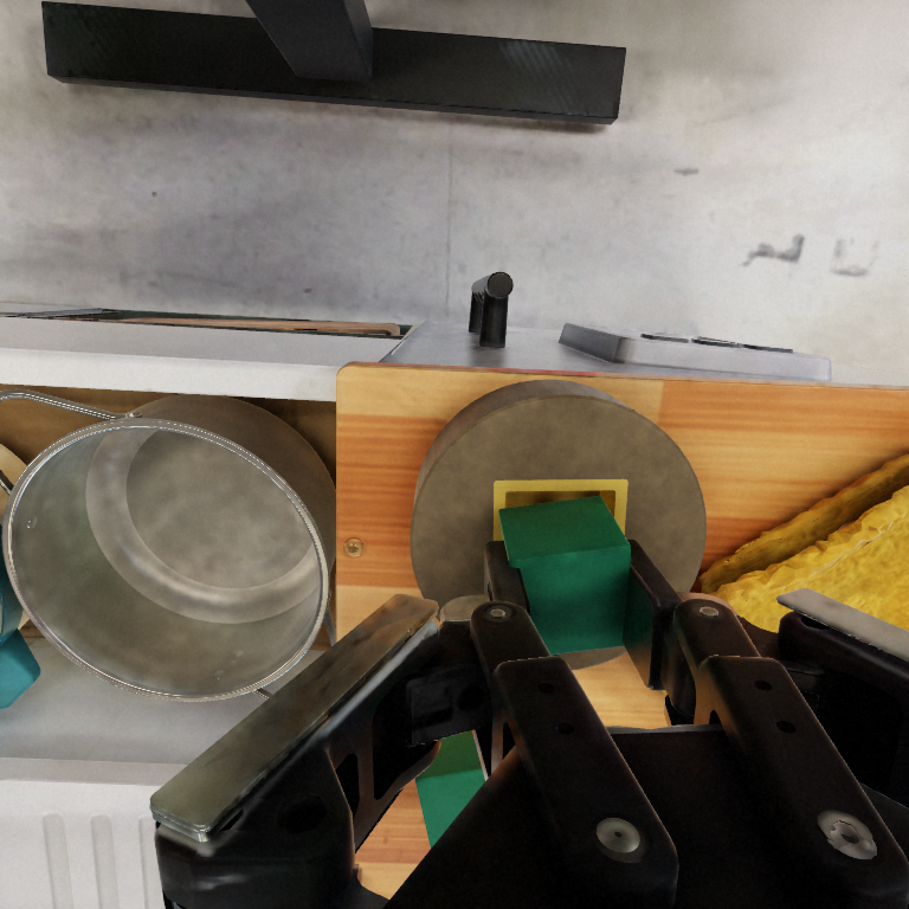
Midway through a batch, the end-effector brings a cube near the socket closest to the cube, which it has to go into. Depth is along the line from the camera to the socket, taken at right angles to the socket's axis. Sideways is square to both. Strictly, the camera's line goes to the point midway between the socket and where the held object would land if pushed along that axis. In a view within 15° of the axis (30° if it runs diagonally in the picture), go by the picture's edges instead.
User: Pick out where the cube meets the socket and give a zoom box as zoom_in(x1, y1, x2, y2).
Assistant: zoom_in(430, 430, 650, 650)
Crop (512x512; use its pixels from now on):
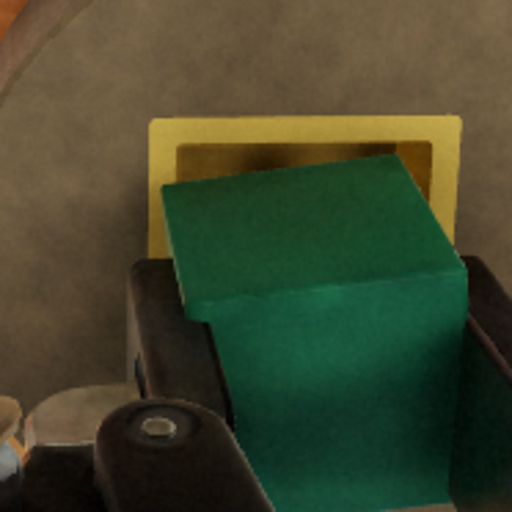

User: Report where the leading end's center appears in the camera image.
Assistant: (288, 272)

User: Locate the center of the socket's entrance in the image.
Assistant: (300, 262)

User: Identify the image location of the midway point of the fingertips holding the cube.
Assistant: (303, 321)

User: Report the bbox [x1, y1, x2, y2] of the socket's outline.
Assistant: [172, 141, 433, 378]

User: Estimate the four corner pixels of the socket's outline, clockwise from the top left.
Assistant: (176, 143), (433, 141), (418, 375), (172, 378)

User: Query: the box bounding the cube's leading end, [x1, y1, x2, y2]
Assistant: [159, 150, 410, 386]

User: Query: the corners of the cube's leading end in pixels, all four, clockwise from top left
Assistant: (159, 182), (398, 150), (410, 357), (183, 386)

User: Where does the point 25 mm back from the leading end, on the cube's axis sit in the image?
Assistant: (328, 384)

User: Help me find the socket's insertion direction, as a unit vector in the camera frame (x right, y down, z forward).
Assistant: [-0.02, -0.26, 0.97]

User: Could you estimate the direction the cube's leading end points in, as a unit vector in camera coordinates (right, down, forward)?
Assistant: [-0.02, -0.35, 0.94]

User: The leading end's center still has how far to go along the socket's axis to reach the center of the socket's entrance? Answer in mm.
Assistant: 1.7 mm

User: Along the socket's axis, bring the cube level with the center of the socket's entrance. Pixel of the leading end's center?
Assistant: (285, 266)

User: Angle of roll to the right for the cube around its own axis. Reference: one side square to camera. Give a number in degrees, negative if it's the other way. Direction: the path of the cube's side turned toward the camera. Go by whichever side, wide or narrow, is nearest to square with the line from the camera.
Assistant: 13

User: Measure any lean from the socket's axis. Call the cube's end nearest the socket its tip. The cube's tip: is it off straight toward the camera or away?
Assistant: Toward, by 5°.

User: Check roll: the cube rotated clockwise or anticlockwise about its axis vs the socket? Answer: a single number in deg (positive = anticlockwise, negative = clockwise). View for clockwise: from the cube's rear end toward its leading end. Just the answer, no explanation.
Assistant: 7

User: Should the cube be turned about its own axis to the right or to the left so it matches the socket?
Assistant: right
